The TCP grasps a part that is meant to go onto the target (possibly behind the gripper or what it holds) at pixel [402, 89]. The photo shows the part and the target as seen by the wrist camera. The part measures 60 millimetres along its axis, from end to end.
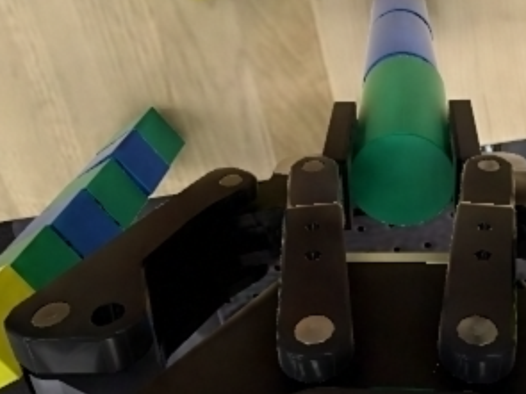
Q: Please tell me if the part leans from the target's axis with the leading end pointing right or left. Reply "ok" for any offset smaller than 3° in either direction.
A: ok

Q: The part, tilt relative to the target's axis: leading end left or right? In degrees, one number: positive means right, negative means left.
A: 2
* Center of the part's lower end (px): (403,93)
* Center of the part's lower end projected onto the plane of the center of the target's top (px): (403,83)
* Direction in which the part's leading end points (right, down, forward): [0.04, -0.42, 0.91]

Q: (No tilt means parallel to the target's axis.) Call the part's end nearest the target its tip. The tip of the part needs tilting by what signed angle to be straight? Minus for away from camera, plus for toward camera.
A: -2°

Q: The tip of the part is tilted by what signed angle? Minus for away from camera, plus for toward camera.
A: +2°
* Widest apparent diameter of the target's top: 79 px
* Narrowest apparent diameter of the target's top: 73 px
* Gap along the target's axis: 1.0 cm
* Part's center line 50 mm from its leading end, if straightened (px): (407,159)
